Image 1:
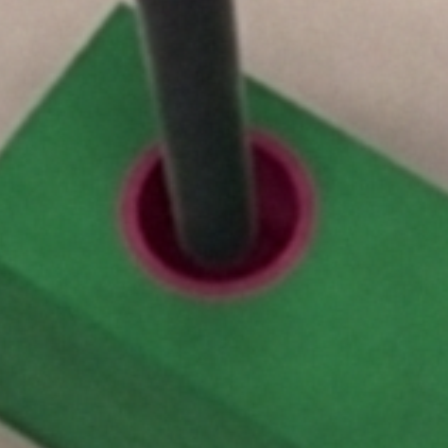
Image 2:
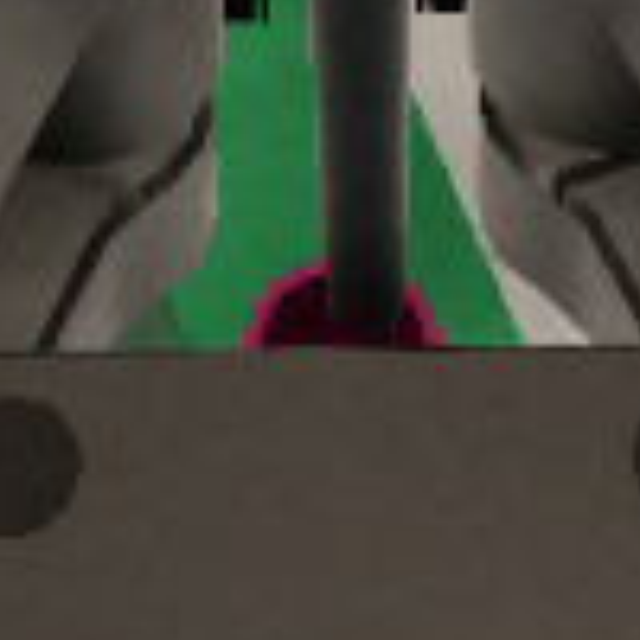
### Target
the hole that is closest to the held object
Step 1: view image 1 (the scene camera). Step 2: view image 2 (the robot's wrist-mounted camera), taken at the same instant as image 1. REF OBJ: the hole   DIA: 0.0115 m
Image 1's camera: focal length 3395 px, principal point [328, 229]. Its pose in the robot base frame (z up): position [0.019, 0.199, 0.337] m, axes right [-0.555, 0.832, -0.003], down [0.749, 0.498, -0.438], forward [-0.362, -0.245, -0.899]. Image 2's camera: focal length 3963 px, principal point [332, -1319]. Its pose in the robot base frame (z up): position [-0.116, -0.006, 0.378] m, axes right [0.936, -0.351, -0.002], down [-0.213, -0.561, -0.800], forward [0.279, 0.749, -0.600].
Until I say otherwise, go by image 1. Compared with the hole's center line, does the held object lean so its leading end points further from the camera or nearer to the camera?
nearer
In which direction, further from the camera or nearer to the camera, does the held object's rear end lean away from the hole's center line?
further
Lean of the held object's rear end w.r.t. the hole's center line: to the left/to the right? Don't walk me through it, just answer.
left
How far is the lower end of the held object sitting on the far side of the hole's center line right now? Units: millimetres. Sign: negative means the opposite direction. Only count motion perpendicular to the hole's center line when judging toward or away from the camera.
-2.9
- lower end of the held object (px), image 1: [218, 239]
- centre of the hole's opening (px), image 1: [218, 208]
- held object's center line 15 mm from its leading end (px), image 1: [202, 123]
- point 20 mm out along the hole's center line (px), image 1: [207, 72]
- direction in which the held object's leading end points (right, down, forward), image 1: [0.04, 0.51, 0.86]
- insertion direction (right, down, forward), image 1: [0.00, 0.44, 0.90]
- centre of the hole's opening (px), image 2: [342, 348]
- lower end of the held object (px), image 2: [365, 306]
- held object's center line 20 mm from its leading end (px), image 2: [362, 162]
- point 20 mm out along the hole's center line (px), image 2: [342, 181]
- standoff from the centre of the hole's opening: 1.1 mm
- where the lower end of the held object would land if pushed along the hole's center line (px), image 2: [365, 315]
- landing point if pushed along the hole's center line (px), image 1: [219, 246]
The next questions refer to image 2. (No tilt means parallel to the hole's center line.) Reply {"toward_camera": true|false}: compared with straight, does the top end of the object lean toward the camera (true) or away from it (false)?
{"toward_camera": true}
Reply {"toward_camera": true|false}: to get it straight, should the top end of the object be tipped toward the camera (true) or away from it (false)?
{"toward_camera": false}
